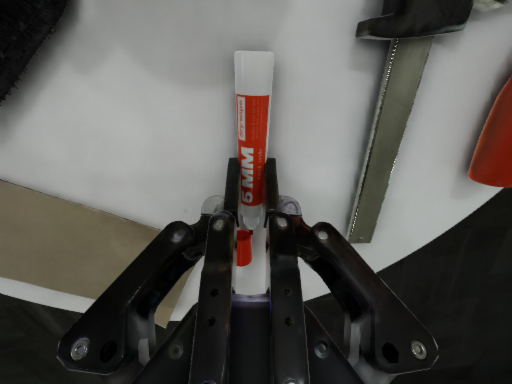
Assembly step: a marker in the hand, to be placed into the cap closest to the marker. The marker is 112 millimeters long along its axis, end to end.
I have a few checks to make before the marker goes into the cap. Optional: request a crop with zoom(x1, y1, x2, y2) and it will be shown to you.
zoom(190, 180, 290, 280)
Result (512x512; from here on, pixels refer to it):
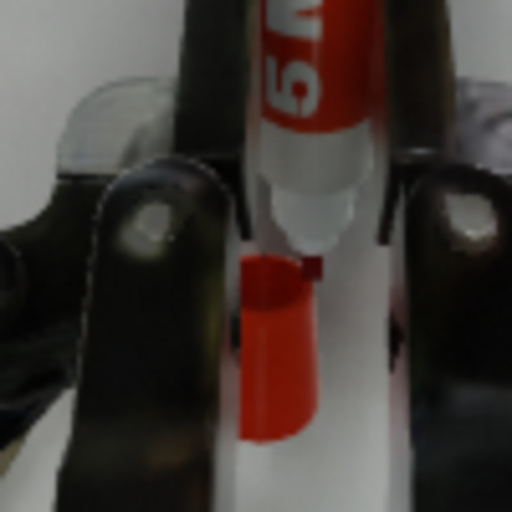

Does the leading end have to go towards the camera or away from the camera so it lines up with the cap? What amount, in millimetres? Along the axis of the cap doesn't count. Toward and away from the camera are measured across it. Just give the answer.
away, 2 mm

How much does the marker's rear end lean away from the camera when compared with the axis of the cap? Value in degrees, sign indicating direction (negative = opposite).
-5.3

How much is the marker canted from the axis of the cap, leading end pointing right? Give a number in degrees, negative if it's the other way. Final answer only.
1.0
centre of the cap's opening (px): (263,283)
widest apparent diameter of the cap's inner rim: 81 px
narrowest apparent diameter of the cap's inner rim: 52 px
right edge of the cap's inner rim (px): (304,283)
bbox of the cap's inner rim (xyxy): [223, 258, 303, 310]
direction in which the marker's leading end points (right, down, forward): [-0.03, 0.84, 0.54]
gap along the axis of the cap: 3 mm
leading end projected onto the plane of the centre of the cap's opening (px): (311,291)
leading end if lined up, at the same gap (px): (263,264)
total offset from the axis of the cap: 7 mm
